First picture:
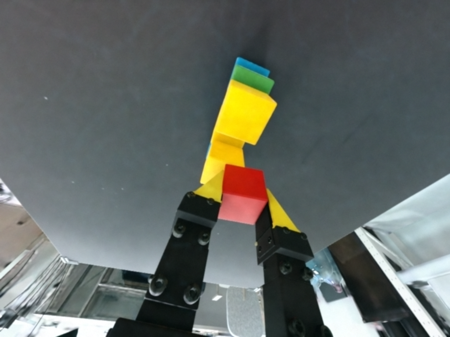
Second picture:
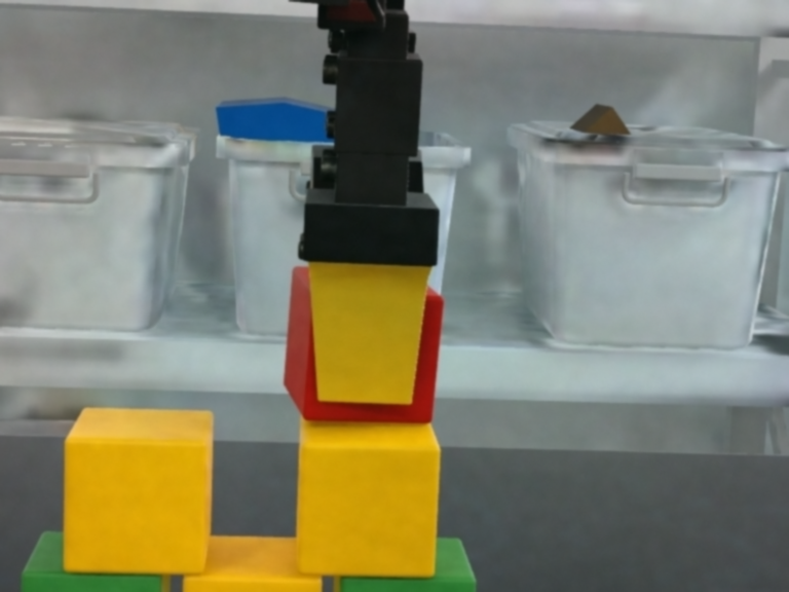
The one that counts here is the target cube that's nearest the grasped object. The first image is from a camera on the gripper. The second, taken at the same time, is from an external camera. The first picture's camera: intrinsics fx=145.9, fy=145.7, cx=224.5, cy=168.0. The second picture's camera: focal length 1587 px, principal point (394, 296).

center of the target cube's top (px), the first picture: (221, 175)
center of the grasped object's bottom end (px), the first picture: (239, 180)
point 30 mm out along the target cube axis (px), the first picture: (219, 204)
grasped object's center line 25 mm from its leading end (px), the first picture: (239, 204)
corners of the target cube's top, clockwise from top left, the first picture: (208, 156), (245, 167), (231, 192), (199, 183)
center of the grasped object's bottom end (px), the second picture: (355, 405)
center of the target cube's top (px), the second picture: (368, 428)
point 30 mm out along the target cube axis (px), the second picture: (373, 296)
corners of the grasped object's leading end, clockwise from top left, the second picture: (282, 386), (402, 389), (433, 425), (303, 422)
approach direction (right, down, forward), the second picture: [-0.04, 0.99, 0.15]
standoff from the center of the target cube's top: 2 mm
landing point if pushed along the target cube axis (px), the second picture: (355, 412)
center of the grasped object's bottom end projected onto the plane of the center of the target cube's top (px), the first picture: (239, 178)

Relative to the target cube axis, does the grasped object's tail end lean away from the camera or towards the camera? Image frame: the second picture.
towards

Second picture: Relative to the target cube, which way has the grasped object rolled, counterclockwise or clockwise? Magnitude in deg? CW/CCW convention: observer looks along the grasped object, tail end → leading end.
counterclockwise, 9.3 degrees

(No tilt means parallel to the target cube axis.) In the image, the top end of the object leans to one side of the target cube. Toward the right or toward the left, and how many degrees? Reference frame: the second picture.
Toward the right, 2.7°

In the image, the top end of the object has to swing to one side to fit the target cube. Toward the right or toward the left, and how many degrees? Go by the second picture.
Toward the left, 2.7°

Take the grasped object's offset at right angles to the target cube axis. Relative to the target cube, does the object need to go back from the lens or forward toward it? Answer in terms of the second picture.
Forward toward the lens, 16 mm.

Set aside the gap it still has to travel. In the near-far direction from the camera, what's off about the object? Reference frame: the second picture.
It's too far from the camera.
